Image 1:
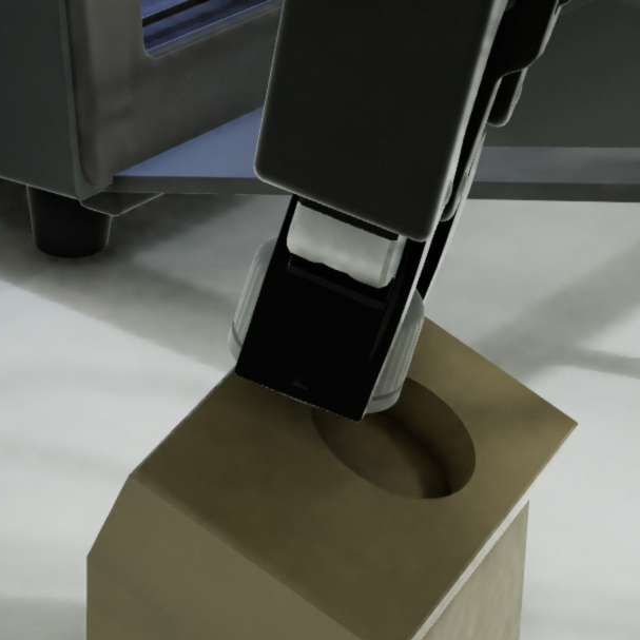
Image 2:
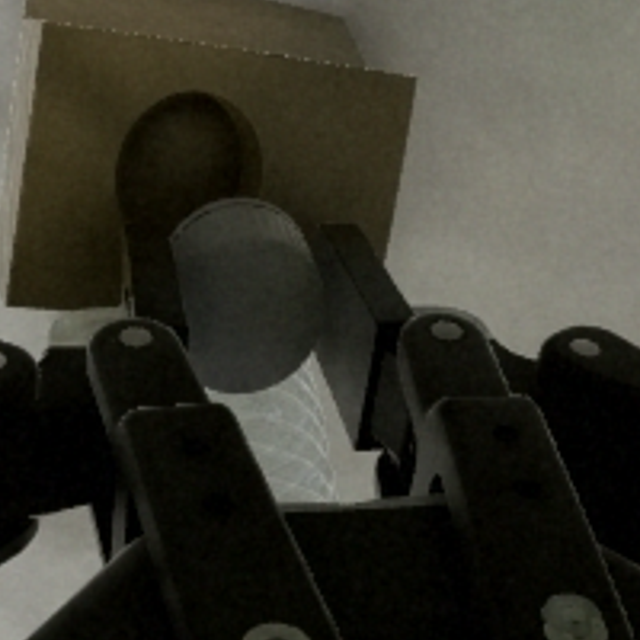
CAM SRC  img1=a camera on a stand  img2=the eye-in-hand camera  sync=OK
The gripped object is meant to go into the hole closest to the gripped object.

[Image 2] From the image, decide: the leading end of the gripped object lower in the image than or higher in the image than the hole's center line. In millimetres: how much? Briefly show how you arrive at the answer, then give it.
Leading end at [234, 275], hole at [190, 175]
Gap along the axis ≈ 8.6 mm
Pushed straight in, it lands at [217, 263]
Its miss has a component of 89.5 px down in the image
Scale that way ≈ 5.39 px/mm
Offset = 89.5 / 5.39 = 16.6 mm
Answer: lower, 16.6 mm
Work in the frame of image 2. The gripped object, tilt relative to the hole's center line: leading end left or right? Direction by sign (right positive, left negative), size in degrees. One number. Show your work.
Leading end at [234, 275]
10 mm back along its center line: [242, 301]
If it were straight, that would be at [255, 291]
The difference has a component of 12.2 px left
At about 5.57 px/mm, that's 12.2 / 5.57 = 2.2 mm
Its back end leans asin(2.2 / 10) = 13° that way, so its leading end points right
Answer: 13
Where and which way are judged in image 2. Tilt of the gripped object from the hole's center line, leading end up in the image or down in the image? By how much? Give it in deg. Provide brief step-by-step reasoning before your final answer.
Leading end at [234, 275]
10 mm back along its center line: [242, 301]
If it were straight, that would be at [255, 291]
The difference has a component of 9.0 px down in the image
At about 5.73 px/mm, that's 9.0 / 5.73 = 1.6 mm
Its back end leans asin(1.6 / 10) = 9° that way, so its leading end points up in the image
Answer: up, 9 degrees
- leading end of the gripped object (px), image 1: [314, 365]
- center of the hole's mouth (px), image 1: [393, 430]
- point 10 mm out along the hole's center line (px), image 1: [416, 390]
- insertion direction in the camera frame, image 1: [-0.39, 0.66, 0.64]
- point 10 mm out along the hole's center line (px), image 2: [209, 185]
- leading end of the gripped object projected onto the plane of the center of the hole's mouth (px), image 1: [294, 400]
